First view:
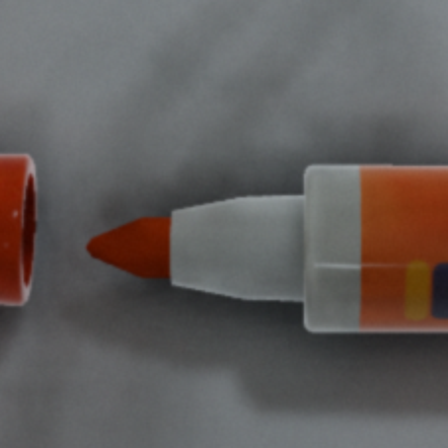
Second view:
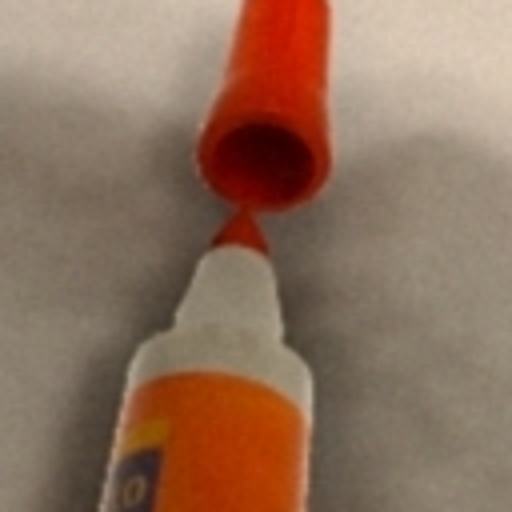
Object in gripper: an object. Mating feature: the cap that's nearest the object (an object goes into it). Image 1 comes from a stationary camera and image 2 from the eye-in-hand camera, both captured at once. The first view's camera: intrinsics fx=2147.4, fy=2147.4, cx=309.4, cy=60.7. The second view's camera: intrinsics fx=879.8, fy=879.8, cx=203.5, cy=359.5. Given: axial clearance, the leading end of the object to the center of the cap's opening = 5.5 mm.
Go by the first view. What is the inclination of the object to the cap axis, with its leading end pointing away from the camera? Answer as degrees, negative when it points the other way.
+1
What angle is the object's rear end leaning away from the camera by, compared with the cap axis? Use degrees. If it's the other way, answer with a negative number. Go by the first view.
-1
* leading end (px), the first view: [85, 247]
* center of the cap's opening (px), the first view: [28, 230]
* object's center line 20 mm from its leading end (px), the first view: [288, 248]
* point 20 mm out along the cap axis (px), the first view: [232, 235]
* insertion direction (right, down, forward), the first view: [-1.00, -0.03, -0.02]
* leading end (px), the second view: [244, 211]
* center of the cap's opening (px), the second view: [262, 166]
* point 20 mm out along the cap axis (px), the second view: [240, 311]
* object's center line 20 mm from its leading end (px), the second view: [224, 363]
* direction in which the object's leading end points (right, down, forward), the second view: [0.12, -0.80, 0.59]
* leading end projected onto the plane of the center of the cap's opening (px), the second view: [250, 174]
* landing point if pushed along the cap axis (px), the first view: [29, 245]
